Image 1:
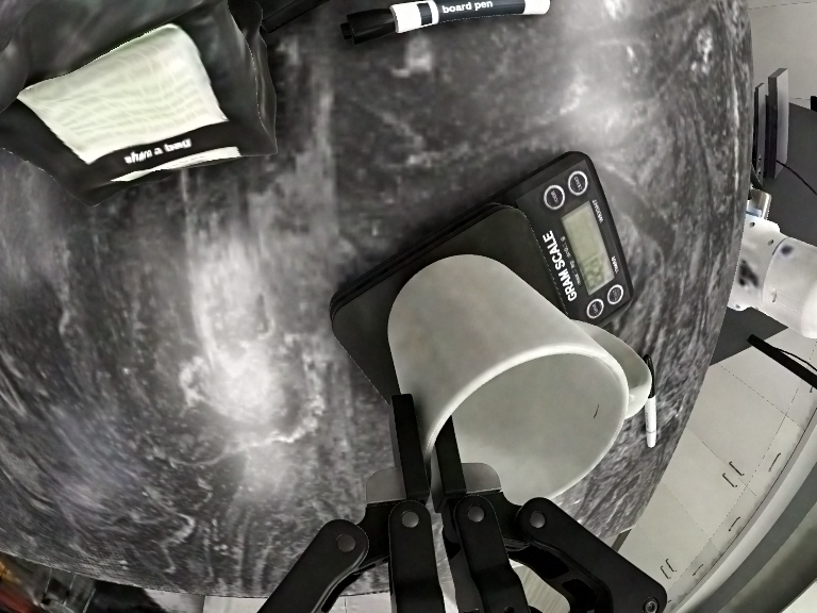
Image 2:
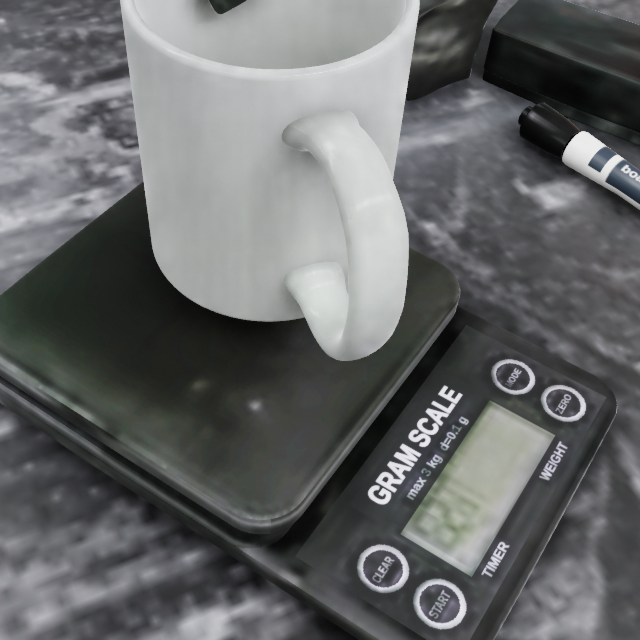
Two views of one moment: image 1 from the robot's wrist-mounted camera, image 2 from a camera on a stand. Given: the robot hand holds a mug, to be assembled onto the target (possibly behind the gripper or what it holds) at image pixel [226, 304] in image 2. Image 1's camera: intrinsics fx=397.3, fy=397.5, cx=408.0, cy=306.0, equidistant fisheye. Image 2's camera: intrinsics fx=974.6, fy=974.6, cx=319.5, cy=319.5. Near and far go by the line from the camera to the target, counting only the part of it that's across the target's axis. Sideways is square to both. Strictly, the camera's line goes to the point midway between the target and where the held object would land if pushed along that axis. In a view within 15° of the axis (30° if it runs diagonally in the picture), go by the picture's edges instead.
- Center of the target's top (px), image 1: (471, 343)
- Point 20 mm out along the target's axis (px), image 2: (227, 263)
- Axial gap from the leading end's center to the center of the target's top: 0.013 m
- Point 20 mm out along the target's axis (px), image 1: (482, 360)
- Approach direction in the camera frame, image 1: [-0.17, -0.38, 0.91]
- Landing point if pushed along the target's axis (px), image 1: (453, 314)
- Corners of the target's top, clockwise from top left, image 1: (319, 320), (518, 197), (585, 359), (430, 455)
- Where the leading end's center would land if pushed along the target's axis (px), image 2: (266, 263)
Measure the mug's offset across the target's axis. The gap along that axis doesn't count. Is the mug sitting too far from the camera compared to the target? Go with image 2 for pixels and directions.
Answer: Yes
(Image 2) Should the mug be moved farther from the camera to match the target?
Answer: No
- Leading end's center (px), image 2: (267, 237)
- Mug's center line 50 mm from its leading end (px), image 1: (491, 374)
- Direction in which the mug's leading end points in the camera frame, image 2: [-0.05, 0.65, 0.76]
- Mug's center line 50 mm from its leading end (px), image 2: (269, 121)
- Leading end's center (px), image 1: (460, 324)
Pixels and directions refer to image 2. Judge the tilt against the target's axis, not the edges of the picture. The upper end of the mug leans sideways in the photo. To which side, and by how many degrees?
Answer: Left, 1.6°
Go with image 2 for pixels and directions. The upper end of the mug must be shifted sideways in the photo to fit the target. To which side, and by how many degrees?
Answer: Right, 1.6°
